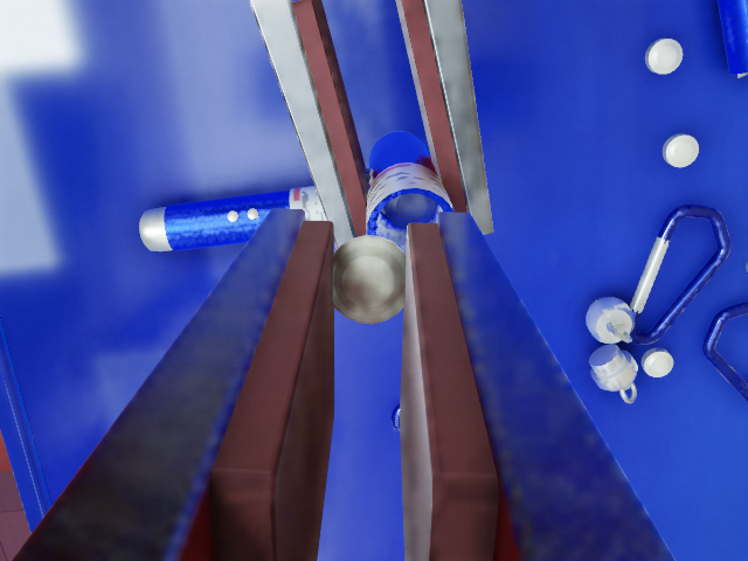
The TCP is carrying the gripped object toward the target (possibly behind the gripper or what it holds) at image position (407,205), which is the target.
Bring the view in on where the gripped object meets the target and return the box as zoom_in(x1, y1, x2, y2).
zoom_in(270, 20, 590, 340)
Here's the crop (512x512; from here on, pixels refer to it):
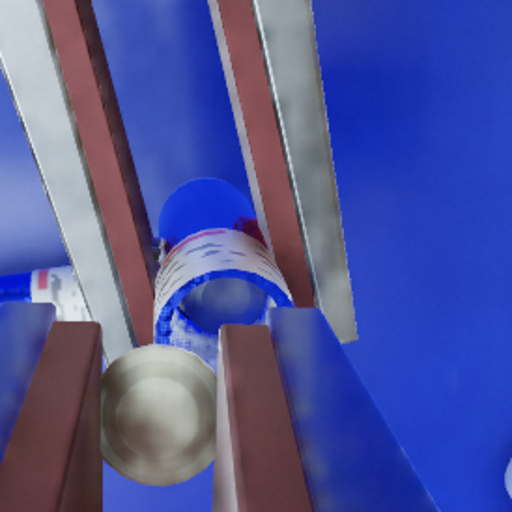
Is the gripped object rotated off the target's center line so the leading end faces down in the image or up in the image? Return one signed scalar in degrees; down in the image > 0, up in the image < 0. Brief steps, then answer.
Leading end at (159, 411)
10 mm back along its center line: (154, 430)
If it were straight, that would be at (155, 471)
The difference has a component of 38.8 px up in the image
At about 16.28 px/mm, that's 38.8 / 16.28 = 2.4 mm
Its rear end leans asin(2.4 / 10) = 14° that way, so its leading end points down in the image
Answer: 14
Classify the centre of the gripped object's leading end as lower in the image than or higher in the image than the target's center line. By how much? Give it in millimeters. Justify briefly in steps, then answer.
Leading end at (159, 411), target at (219, 296)
Gap along the axis ≈ 43.2 mm
Pushed straight on, it lands at (170, 267)
Its miss has a component of 28.3 px up in the image
Scale that way ≈ 9.57 px/mm
Offset = 28.3 / 9.57 = 3.0 mm
Answer: Higher, 3.0 mm
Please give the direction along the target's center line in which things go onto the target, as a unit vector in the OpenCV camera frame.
[0.02, -0.34, 0.94]
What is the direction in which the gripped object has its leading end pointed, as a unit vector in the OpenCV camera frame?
[0.02, -0.11, 0.99]
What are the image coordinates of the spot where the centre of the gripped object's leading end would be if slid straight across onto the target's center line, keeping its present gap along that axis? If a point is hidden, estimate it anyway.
(235, 454)
